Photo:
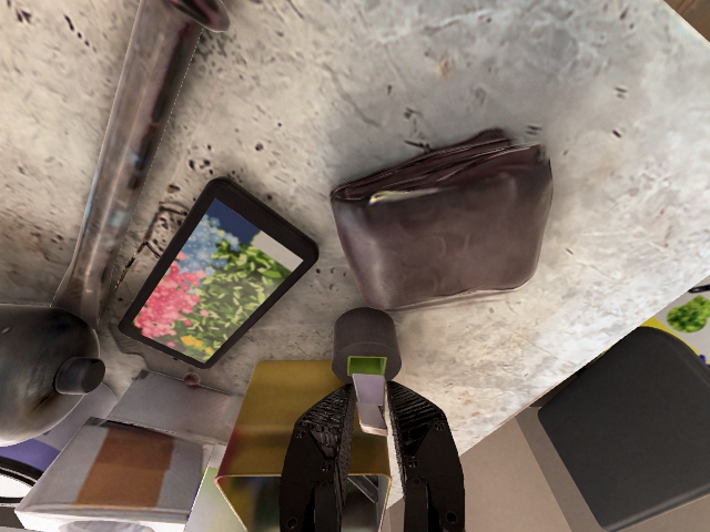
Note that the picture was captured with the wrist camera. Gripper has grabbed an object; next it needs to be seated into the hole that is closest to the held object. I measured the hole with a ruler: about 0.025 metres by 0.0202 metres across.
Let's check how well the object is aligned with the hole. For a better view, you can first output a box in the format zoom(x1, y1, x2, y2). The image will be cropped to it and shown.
zoom(300, 320, 440, 460)
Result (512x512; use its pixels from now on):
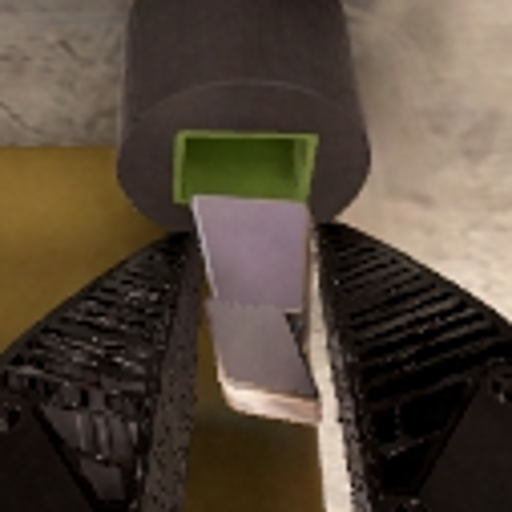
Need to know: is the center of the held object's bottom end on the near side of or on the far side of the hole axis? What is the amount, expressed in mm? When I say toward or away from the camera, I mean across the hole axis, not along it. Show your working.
Leading end at [254, 218], hole at [243, 169]
Gap along the axis ≈ 13.5 mm
Pushed straight in, it lands at [250, 158]
Its miss has a component of 10.6 px to the near side
Scale that way ≈ 3.16 px/mm
Offset = 10.6 / 3.16 = 3.4 mm
Answer: 3.4 mm to the near side
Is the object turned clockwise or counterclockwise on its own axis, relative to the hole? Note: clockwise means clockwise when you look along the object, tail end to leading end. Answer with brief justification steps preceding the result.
Across its leading end, its midline runs from [197, 214] to [311, 222]
Matched to the hole, that would run from [197, 210] to [311, 226]
So it's rolled about 8° counterclockwise
Answer: counterclockwise
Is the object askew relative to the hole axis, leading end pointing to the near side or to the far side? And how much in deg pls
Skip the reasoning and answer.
9 degrees to the near side
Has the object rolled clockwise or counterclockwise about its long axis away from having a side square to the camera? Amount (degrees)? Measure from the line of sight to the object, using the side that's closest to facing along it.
7 degrees counterclockwise
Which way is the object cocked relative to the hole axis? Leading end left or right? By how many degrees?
8 degrees right
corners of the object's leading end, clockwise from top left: [192, 191], [310, 199], [313, 244], [202, 235]
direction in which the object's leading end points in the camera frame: [0.13, -0.67, 0.73]
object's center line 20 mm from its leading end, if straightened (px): [260, 319]
